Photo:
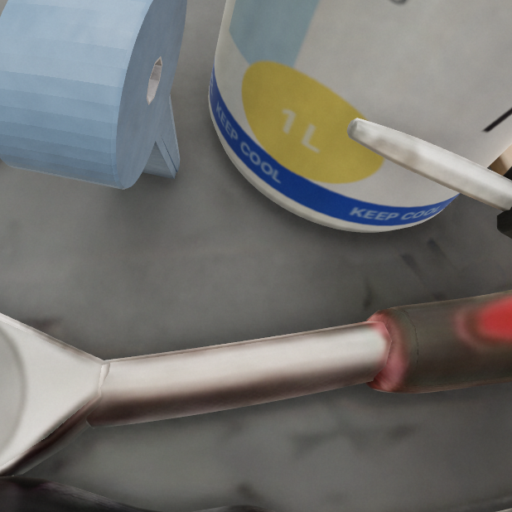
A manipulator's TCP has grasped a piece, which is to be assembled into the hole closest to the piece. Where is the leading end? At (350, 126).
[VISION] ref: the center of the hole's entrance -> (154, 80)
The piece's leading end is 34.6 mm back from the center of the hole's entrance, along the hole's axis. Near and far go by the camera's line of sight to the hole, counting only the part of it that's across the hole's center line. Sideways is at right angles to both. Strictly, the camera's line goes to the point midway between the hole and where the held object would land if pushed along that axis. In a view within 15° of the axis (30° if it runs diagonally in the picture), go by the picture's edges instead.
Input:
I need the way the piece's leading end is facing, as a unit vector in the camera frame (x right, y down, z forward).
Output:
[-0.91, -0.22, -0.36]
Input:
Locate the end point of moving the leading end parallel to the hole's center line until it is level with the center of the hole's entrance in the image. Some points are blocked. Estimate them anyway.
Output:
(152, 77)
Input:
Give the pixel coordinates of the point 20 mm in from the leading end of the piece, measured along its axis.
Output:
(440, 166)
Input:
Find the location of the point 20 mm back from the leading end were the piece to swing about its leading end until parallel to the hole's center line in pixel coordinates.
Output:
(450, 161)
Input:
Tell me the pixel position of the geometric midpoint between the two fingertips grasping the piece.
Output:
(509, 216)
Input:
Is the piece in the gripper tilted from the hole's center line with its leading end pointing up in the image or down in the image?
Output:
Up
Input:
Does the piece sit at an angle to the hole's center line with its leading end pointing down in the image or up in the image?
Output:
Up
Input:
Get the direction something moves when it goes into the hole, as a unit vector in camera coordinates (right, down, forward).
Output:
[-0.96, -0.21, -0.21]
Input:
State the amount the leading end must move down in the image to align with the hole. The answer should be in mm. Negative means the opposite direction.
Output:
1
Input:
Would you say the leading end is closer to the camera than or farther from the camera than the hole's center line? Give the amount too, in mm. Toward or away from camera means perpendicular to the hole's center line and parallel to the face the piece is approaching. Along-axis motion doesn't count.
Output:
2 mm closer
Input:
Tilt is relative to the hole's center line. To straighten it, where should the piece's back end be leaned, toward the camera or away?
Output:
It should be leaned toward the camera.
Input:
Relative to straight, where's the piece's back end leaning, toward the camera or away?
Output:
It's leaning away from the camera.
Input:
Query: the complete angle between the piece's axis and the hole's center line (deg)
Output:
9.2
